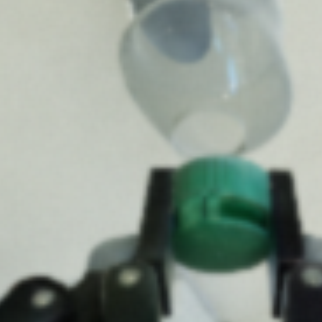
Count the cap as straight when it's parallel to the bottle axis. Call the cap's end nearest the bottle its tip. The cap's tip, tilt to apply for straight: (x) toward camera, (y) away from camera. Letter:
y

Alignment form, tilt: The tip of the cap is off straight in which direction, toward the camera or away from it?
The tip is off straight by 11° toward the camera.

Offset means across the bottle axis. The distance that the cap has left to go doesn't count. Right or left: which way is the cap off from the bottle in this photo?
It's off to the right.
